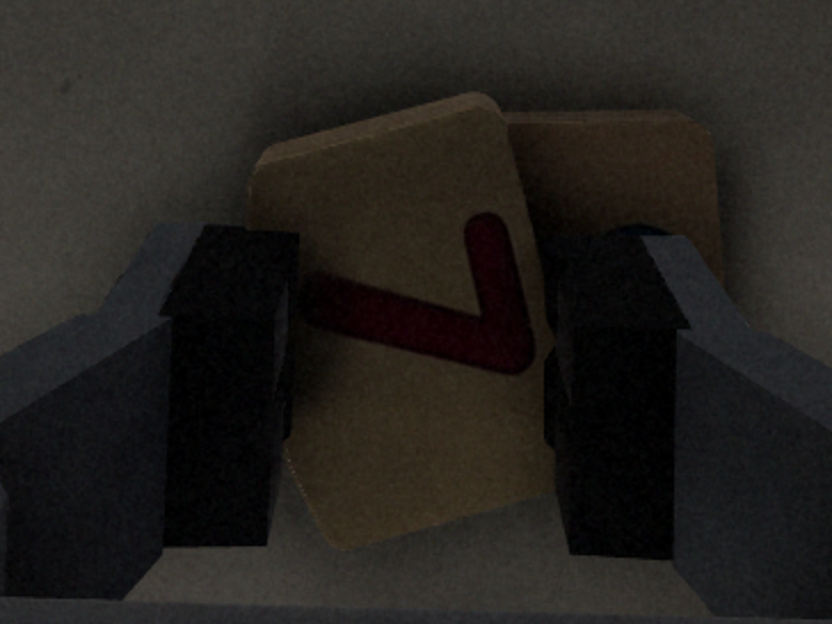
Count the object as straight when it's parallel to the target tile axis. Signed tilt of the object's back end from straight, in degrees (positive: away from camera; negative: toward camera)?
+4°

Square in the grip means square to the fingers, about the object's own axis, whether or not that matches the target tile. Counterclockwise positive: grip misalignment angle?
+16°

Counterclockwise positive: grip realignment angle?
-16°

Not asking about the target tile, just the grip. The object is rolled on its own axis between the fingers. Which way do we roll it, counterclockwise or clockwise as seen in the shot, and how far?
Clockwise, 16°

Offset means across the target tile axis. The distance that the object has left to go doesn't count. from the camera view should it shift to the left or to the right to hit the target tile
to the right

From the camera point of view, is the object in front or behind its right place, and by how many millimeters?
In front, 8.4 mm

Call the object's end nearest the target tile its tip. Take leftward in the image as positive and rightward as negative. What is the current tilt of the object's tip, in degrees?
-2°

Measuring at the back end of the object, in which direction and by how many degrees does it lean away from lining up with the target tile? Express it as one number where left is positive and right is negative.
+2°

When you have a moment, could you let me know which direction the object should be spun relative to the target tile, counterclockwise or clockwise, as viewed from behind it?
Clockwise

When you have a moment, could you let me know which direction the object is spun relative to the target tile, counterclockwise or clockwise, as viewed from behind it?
Counterclockwise

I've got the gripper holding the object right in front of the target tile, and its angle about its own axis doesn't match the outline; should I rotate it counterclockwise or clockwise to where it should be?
Rotate it 14° clockwise.
